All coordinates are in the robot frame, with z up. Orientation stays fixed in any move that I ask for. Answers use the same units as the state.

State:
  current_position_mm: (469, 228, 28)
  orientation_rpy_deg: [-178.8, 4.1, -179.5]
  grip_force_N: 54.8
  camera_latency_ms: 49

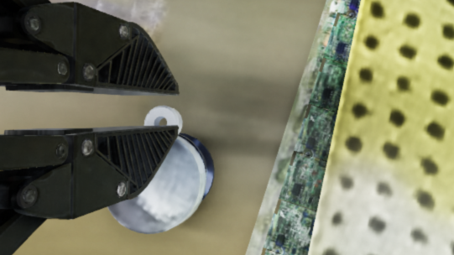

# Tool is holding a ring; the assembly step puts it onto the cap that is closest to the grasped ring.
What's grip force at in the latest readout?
54.8 N
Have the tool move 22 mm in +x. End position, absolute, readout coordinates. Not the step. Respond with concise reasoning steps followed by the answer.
Now at (469, 228, 28)
Move by (22, 0, 0)
x: 469 + 22 = 491
y: 228 + 0 = 228
z: 28 + 0 = 28
So: (491, 228, 28)
